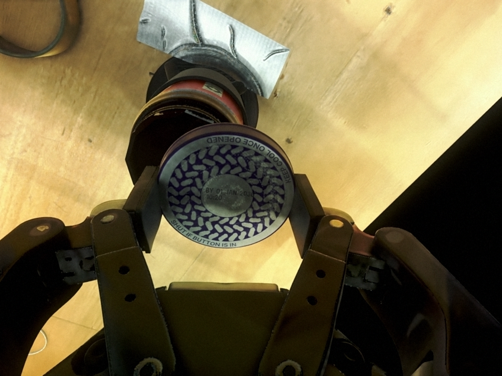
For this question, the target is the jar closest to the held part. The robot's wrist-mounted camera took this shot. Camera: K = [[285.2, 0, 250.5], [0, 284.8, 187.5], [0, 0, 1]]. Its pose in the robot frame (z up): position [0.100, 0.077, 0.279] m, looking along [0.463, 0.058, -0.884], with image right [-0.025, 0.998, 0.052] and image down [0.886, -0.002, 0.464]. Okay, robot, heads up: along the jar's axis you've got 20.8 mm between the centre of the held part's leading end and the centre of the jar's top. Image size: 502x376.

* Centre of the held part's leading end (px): [227, 187]
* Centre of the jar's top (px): [181, 166]
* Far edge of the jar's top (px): [173, 211]
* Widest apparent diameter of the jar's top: 112 px
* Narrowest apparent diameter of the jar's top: 97 px
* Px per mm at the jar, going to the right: 1.9
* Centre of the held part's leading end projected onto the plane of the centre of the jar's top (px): [228, 169]
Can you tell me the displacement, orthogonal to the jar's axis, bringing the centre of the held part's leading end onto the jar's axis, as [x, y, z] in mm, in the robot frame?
[-2.0, -25.4, 0.0]
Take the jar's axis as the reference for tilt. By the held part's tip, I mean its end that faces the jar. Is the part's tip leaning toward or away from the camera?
It's leaning toward the camera.
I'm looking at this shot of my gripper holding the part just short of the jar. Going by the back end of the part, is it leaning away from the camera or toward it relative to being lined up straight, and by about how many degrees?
Away from the camera, 5°
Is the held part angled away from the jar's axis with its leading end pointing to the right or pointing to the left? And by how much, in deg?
Left, 1°
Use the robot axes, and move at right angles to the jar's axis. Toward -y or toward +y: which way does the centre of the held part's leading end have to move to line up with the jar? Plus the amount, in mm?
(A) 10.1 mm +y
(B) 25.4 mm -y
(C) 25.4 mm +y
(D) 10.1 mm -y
B
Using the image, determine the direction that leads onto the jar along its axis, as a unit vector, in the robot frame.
[0.00, 0.00, -1.00]
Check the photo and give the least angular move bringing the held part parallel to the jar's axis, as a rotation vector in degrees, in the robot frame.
[0, -5, 0]
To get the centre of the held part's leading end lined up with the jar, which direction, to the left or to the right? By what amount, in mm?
Left, 25.1 mm
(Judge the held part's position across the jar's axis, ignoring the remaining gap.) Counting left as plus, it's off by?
-25.1 mm
